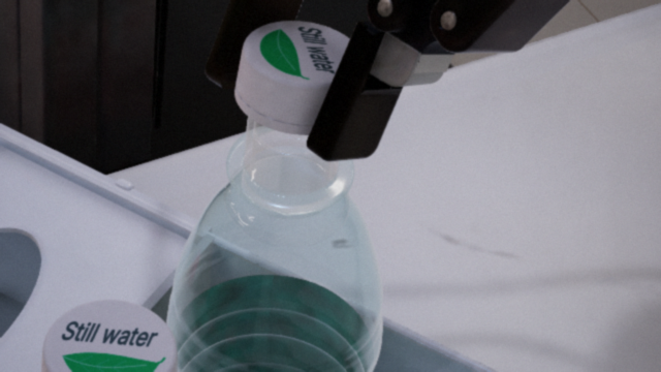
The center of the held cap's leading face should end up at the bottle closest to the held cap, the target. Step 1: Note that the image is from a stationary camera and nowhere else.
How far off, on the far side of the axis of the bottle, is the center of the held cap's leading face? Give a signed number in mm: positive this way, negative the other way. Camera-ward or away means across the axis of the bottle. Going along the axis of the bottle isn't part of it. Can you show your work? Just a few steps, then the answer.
Leading end at (296, 100), bottle at (294, 123)
Gap along the axis ≈ 6.8 mm
Pushed straight on, it lands at (294, 119)
Its miss has a component of 4.6 px away from the camera
Scale that way ≈ 2.53 px/mm
Offset = 4.6 / 2.53 = 1.8 mm
=> 1.8
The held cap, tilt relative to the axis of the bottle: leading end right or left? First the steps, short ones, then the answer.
Leading end at (296, 100)
10 mm back along its center line: (301, 68)
If it were straight, that would be at (299, 71)
The difference has a component of 1.7 px right
At about 3.83 px/mm, that's 1.7 / 3.83 = 0.4 mm
Its rear end leans asin(0.4 / 10) = 2° that way, so its leading end points left
=> Left
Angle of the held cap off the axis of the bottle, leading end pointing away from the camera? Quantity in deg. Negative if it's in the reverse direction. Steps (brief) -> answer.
Leading end at (296, 100)
10 mm back along its center line: (301, 68)
If it were straight, that would be at (299, 71)
The difference has a component of 3.8 px away from the camera
At about 2.51 px/mm, that's 3.8 / 2.51 = 1.5 mm
Its rear end leans asin(1.5 / 10) = 9° that way, so its leading end points towards the camera
=> -9
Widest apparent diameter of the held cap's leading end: 124 px
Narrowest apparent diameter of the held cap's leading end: 68 px
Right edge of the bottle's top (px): (343, 128)
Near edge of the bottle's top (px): (291, 156)
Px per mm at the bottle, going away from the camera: 2.5
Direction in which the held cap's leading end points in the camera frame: [-0.14, 0.81, 0.58]
